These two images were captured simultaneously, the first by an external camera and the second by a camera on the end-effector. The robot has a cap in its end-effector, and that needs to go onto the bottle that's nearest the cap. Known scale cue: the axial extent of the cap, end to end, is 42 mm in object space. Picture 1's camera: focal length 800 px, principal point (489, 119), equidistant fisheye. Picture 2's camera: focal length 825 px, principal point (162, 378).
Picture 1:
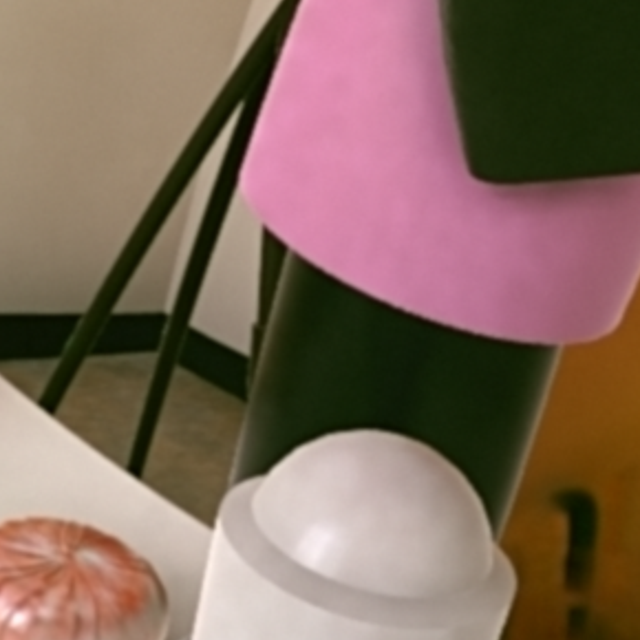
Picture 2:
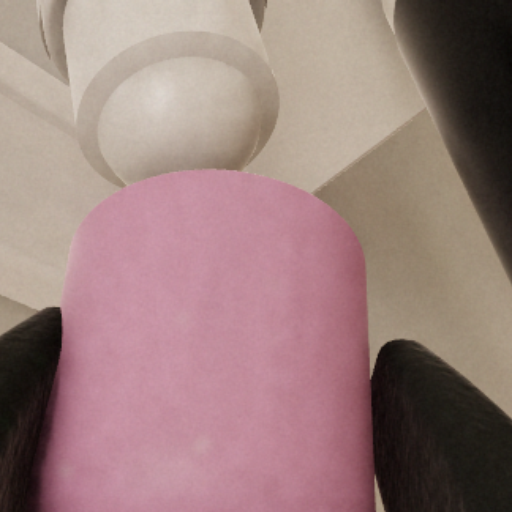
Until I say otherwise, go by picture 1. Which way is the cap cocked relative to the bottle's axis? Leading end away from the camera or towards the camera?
away
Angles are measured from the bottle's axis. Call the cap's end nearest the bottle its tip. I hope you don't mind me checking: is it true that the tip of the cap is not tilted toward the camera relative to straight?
Yes
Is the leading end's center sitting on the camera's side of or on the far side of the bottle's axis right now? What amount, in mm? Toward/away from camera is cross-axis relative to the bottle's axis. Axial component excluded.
camera's side, 1 mm
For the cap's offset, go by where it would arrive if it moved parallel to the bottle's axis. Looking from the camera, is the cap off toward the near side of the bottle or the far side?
Near side
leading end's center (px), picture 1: (433, 238)
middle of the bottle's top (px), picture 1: (398, 443)
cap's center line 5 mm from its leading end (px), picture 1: (452, 188)
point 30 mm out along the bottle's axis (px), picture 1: (485, 145)
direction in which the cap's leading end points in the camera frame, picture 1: [-0.37, 0.92, 0.14]
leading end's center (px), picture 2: (214, 276)
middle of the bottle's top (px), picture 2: (191, 176)
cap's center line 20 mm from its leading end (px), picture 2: (205, 414)
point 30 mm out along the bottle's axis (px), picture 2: (232, 349)
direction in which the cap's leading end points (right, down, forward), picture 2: [0.09, -0.85, 0.52]
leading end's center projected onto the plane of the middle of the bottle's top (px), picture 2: (188, 162)
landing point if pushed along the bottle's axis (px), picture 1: (374, 442)
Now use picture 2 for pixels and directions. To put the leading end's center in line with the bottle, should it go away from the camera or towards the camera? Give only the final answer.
away
